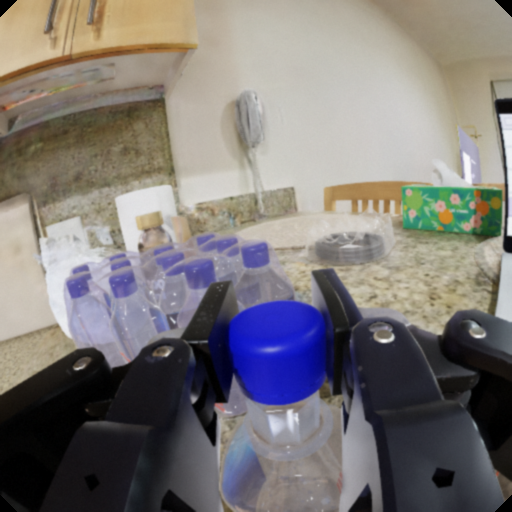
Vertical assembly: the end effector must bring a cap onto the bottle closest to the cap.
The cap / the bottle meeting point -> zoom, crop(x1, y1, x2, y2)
crop(200, 310, 350, 460)
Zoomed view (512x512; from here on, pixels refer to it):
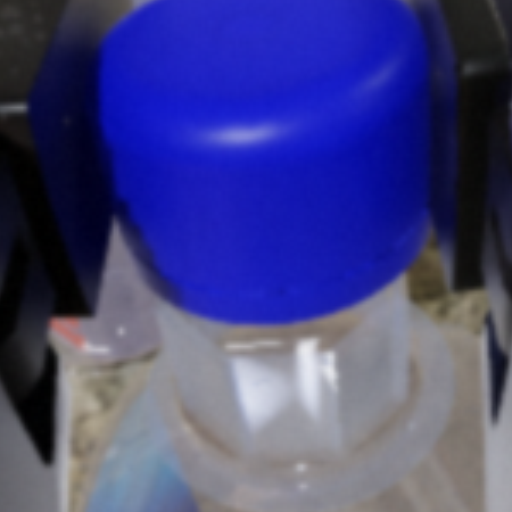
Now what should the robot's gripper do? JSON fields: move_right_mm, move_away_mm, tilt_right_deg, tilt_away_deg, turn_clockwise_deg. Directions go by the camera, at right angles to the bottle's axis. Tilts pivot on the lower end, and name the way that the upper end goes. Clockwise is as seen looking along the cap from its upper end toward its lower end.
{"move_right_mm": -0.5, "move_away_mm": -4.9, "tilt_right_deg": 1, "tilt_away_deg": -3, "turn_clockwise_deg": 0}
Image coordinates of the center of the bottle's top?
(280, 270)
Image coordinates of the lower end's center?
(278, 213)
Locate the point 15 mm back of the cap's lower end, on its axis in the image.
(258, 82)
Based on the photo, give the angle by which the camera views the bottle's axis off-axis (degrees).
42
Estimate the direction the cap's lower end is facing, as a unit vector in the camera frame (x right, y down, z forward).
[0.16, 0.96, 0.22]
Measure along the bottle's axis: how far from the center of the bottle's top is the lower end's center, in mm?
3 mm
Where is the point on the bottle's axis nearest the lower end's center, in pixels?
(277, 250)
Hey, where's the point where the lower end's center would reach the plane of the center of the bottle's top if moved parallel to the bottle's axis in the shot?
(281, 233)
